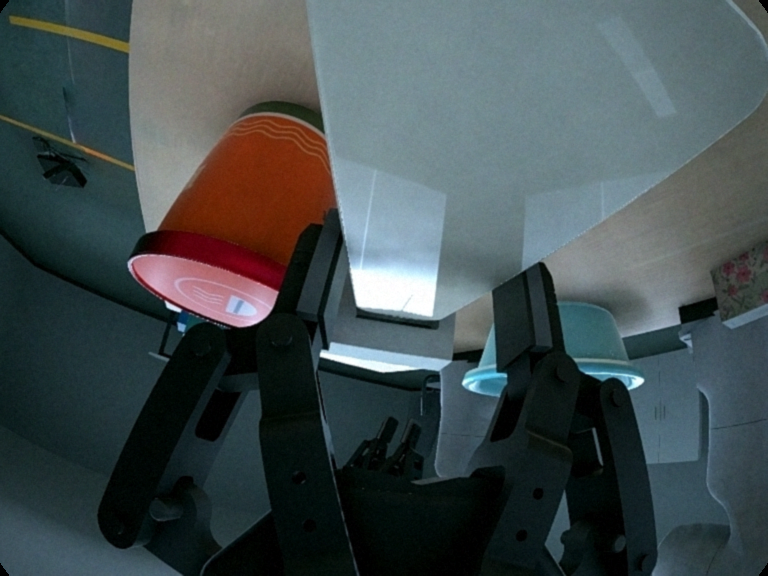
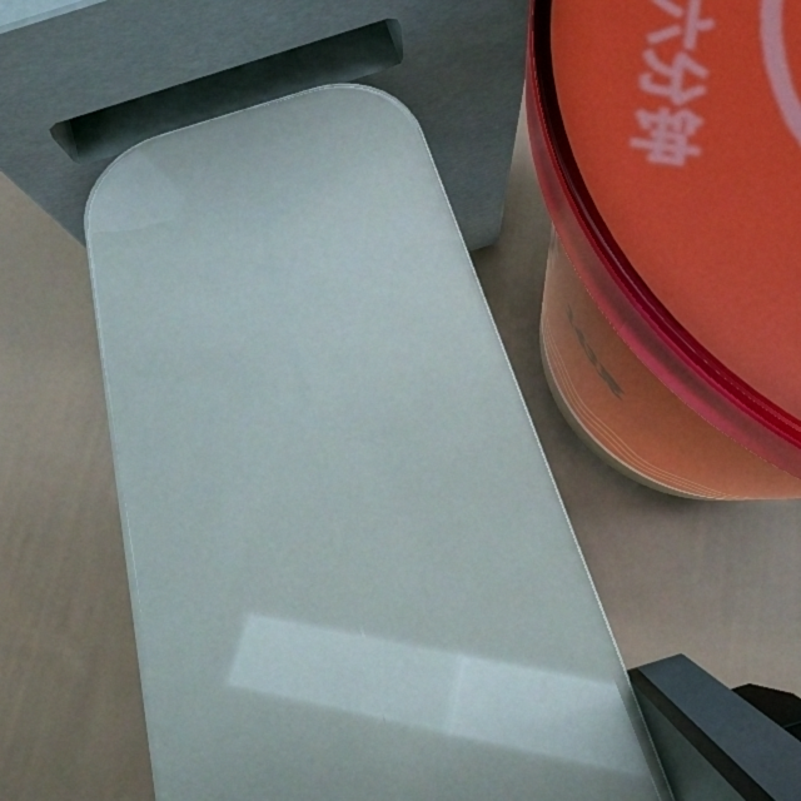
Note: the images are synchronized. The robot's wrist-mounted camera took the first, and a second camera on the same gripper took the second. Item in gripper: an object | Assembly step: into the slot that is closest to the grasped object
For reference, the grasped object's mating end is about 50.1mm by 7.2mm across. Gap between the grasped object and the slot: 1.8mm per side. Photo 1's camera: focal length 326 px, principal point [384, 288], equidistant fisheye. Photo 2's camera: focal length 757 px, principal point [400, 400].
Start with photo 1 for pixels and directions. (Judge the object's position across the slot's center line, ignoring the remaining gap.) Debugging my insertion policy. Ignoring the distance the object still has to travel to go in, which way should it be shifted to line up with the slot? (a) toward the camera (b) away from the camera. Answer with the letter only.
a

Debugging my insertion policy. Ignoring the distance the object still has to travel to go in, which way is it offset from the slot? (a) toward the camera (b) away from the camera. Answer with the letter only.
b

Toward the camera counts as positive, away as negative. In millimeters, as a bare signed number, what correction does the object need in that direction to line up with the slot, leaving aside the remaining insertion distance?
1.7

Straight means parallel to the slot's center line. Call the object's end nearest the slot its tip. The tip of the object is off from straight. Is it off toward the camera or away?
away
